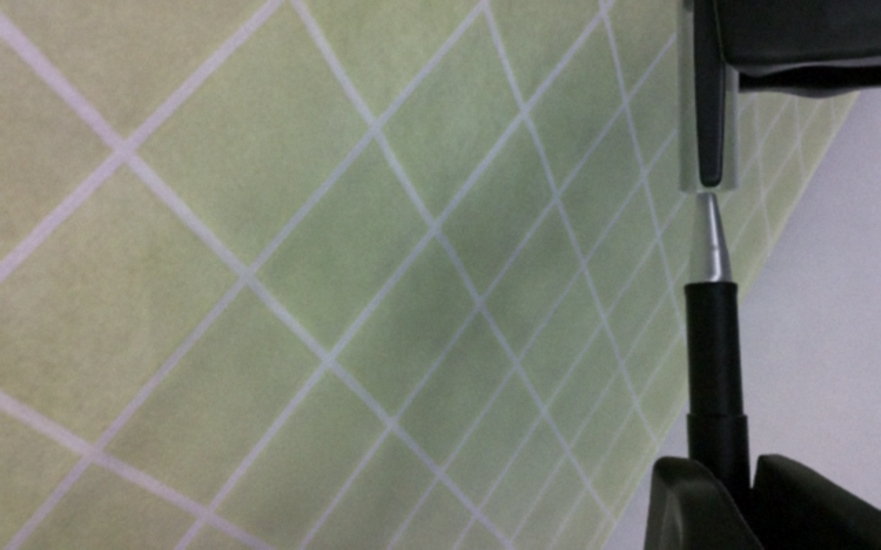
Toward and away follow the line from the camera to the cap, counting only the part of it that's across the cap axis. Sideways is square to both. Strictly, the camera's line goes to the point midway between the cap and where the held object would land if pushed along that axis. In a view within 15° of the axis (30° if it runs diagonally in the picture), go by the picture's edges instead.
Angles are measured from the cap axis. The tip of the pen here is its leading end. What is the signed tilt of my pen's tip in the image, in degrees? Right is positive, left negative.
-2°

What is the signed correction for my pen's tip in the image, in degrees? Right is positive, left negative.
2°

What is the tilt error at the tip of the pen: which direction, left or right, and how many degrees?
Left, 2°

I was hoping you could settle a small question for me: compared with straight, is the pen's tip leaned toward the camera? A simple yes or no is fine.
No

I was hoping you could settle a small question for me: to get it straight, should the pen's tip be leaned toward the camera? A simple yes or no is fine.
Yes

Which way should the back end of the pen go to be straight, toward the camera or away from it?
Away from the camera, by 9°.
